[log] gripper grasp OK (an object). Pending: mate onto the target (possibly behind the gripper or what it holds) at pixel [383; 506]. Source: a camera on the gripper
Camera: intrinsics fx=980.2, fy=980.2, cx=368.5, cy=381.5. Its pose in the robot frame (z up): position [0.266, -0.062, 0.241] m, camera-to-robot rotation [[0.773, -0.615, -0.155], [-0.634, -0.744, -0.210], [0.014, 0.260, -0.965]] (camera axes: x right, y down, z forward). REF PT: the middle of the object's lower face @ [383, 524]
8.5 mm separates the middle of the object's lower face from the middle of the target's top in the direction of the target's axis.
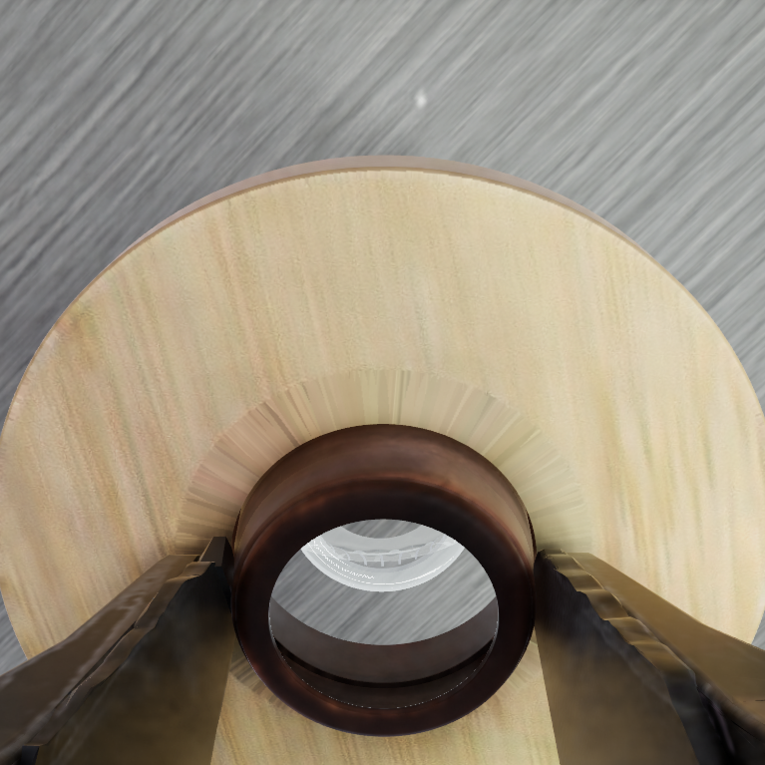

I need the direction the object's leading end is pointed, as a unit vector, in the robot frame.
[0.08, 0.06, -0.99]
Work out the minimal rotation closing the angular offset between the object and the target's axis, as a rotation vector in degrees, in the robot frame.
[-4, 5, 0]
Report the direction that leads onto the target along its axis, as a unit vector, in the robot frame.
[0.00, 0.00, -1.00]
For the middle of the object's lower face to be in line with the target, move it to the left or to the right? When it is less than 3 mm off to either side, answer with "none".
none
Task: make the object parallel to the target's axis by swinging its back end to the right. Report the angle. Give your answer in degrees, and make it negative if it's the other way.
2
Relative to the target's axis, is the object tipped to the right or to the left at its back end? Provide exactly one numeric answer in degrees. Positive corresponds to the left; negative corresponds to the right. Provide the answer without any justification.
2
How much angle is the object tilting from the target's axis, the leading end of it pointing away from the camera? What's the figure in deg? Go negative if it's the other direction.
-6
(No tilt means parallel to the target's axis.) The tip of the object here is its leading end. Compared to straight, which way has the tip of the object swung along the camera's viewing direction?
Toward the camera
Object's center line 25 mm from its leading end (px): [383, 611]
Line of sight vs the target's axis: 22 degrees
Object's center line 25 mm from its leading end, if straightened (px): [388, 595]
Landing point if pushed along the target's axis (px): [381, 505]
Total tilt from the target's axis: 6 degrees
